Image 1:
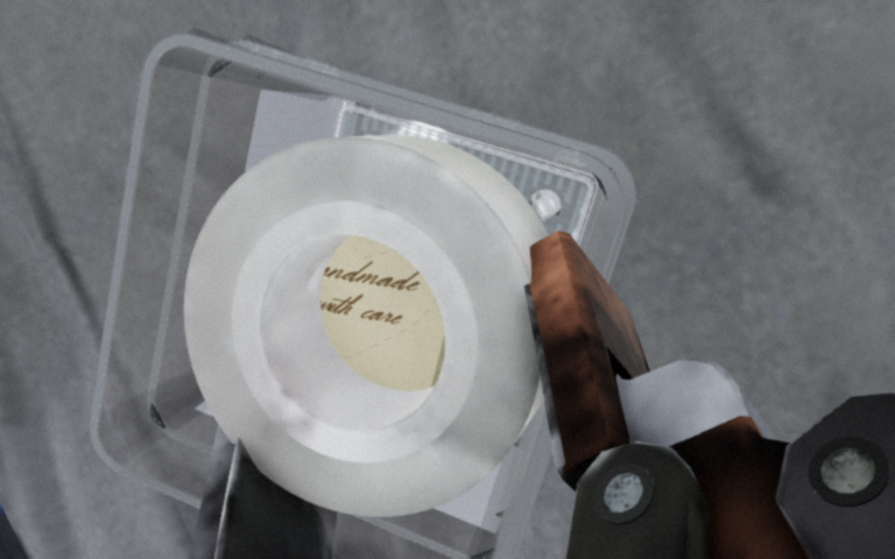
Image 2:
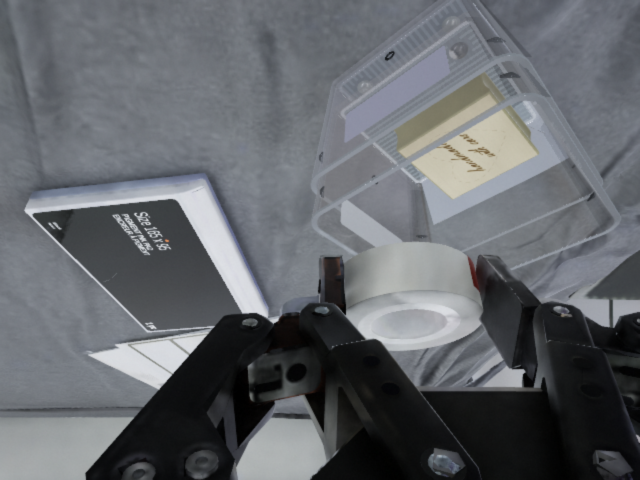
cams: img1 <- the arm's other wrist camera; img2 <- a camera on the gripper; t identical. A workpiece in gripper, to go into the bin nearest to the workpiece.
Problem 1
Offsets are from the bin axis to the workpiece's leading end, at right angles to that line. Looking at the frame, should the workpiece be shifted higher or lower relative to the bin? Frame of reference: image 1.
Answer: Lower
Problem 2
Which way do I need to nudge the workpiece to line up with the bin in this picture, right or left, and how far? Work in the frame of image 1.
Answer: Left, 27.5 mm
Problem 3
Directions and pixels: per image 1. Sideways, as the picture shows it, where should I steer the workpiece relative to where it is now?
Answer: Further left
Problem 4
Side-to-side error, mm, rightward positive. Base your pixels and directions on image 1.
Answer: 27.5 mm
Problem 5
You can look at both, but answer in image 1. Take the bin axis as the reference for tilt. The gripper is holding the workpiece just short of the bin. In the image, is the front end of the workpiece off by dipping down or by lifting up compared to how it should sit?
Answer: down
